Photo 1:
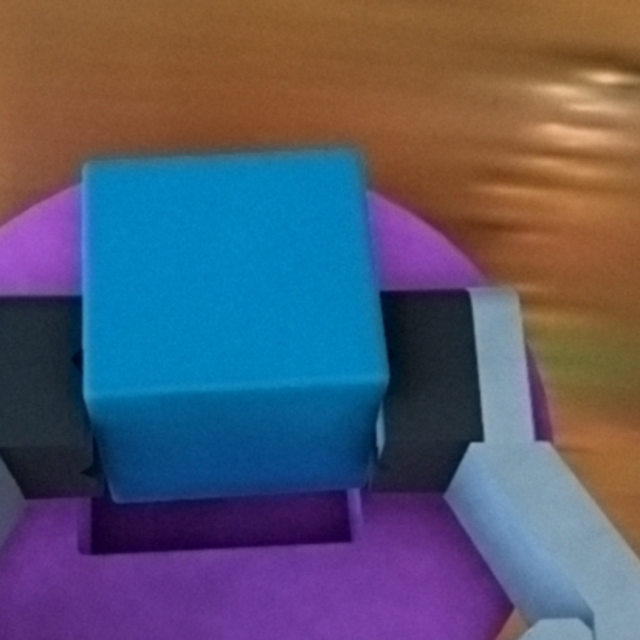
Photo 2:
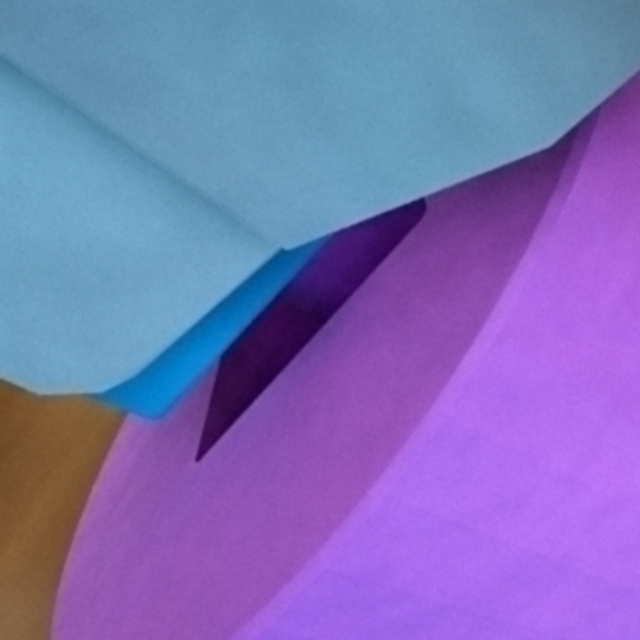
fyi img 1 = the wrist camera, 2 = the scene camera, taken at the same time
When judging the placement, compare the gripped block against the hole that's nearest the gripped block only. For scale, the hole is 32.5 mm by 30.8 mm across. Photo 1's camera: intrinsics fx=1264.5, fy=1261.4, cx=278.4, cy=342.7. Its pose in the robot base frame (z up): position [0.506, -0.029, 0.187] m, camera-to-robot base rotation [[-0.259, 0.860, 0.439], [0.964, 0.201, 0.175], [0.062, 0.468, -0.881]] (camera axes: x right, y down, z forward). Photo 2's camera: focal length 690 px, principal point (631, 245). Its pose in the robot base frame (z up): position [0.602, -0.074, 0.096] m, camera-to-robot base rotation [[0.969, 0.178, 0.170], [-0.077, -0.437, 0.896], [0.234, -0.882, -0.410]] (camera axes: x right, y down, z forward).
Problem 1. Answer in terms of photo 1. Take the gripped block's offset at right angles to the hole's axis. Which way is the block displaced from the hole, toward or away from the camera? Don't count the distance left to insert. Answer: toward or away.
away

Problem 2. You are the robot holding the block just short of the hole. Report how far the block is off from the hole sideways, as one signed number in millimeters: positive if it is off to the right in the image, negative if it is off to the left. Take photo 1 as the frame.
+2.1 mm

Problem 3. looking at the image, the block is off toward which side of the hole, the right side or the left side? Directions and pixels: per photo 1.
the right side
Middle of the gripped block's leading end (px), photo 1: (233, 390)
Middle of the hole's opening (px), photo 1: (216, 425)
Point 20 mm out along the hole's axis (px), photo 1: (213, 344)
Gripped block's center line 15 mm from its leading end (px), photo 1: (231, 330)
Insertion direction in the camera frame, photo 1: [-0.02, 0.48, 0.88]
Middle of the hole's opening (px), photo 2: (314, 252)
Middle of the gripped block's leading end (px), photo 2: (268, 245)
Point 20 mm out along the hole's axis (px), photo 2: (107, 131)
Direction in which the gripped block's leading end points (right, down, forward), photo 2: [0.62, 0.54, 0.57]
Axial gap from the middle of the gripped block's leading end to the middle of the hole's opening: 3.3 mm
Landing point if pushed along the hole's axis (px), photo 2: (297, 261)
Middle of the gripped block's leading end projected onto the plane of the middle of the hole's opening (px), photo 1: (233, 402)
